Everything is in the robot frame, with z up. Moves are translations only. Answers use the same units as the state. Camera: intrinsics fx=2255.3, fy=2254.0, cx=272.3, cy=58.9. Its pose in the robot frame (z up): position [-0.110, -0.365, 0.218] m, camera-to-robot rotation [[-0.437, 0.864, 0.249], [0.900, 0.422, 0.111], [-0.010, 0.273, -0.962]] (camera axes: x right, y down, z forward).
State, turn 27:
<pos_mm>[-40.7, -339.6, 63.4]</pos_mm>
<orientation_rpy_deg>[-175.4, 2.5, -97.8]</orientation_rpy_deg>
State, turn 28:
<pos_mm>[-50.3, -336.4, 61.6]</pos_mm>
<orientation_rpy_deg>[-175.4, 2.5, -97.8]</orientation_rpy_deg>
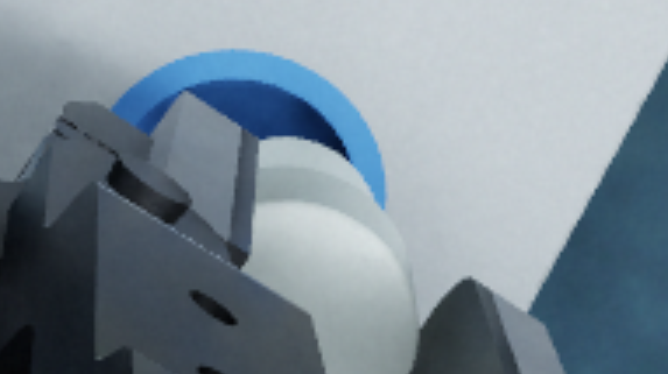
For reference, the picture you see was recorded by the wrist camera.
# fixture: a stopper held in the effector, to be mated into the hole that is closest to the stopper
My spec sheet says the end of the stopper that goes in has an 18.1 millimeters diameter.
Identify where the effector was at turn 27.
[-40.7, -339.6, 63.4]
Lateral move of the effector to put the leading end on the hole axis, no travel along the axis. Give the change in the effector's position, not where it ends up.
[2.5, -4.0, 0.0]
